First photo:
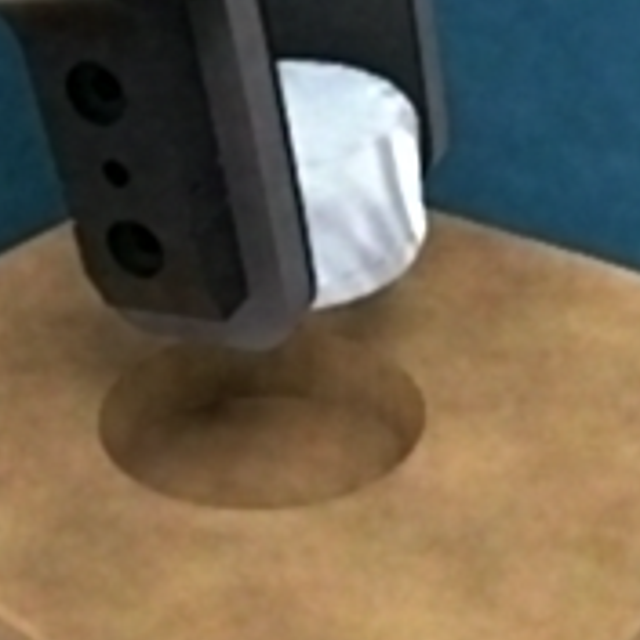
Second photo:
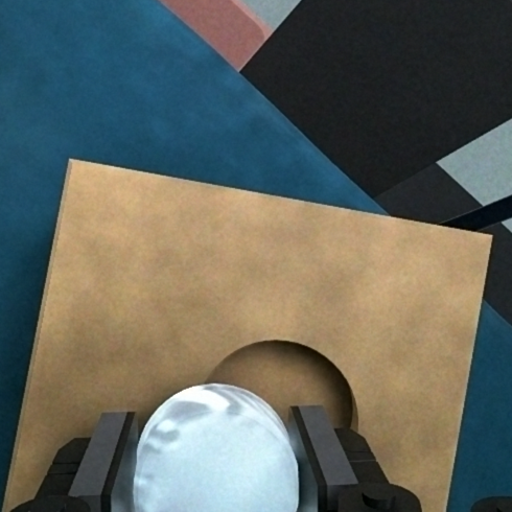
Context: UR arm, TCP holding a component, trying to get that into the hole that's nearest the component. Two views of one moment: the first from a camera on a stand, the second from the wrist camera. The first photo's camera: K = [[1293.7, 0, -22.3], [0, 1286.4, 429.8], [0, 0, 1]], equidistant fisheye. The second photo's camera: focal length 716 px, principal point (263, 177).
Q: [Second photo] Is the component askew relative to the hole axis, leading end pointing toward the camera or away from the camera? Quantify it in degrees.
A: Away, 1°
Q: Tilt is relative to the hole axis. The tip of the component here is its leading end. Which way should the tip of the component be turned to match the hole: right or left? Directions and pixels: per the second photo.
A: Right
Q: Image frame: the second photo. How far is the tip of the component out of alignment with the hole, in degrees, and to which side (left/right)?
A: 4 degrees, left
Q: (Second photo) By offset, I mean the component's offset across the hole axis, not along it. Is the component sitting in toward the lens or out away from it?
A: out
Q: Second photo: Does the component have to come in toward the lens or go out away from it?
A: in
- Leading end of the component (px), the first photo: (284, 239)
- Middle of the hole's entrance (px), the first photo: (260, 409)
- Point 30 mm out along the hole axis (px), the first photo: (247, 162)
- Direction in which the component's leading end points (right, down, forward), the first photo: [0.19, 0.79, 0.58]
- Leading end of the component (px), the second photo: (214, 460)
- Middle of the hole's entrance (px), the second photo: (276, 422)
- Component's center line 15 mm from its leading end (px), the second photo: (214, 488)
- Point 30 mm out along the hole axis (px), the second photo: (279, 471)
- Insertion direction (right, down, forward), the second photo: [0.00, 0.03, 1.00]
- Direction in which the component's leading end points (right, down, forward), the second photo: [-0.06, 0.04, 1.00]
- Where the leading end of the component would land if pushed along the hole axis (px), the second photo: (219, 437)
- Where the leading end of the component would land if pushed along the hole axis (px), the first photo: (288, 349)
